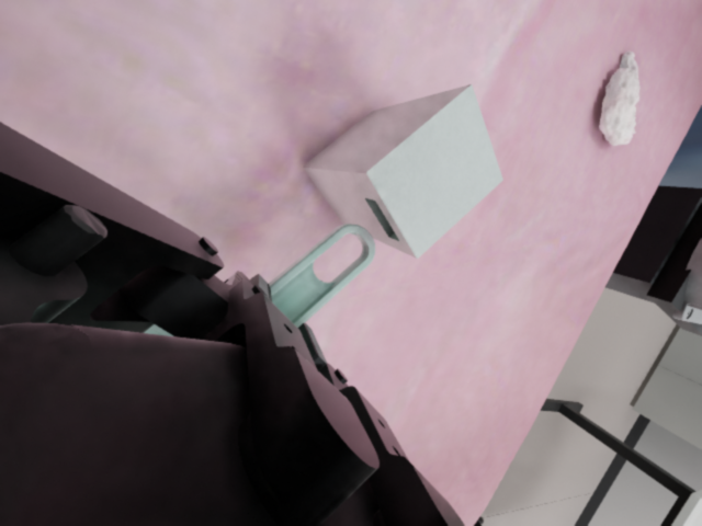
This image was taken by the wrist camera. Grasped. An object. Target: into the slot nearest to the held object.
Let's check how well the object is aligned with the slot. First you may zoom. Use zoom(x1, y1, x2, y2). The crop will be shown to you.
zoom(250, 160, 430, 340)
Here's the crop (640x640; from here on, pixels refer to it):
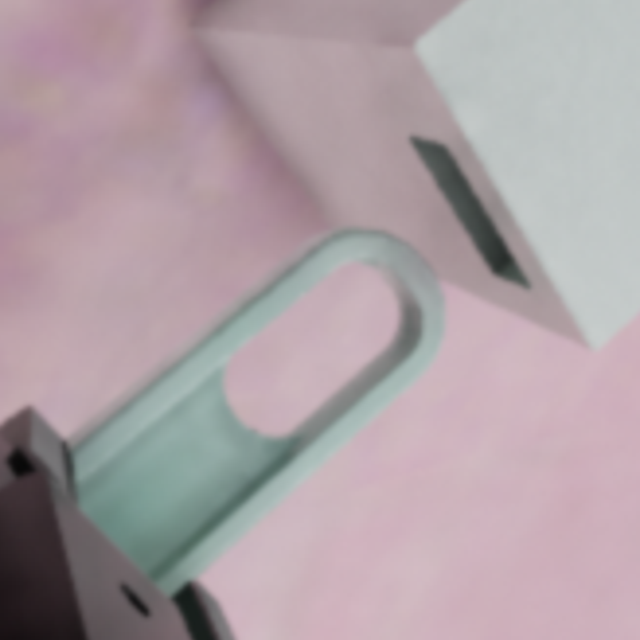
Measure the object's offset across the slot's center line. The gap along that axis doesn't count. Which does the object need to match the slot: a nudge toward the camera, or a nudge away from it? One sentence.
It needs a nudge toward the camera.
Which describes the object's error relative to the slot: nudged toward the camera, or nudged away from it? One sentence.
It's nudged away from the camera.
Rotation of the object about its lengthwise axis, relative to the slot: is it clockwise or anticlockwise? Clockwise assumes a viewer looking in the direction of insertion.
anticlockwise
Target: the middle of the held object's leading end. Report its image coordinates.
[418, 261]
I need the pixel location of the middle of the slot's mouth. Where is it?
[471, 214]
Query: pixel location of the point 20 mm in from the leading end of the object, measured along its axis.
[295, 367]
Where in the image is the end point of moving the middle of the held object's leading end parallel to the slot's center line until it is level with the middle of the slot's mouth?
[458, 225]
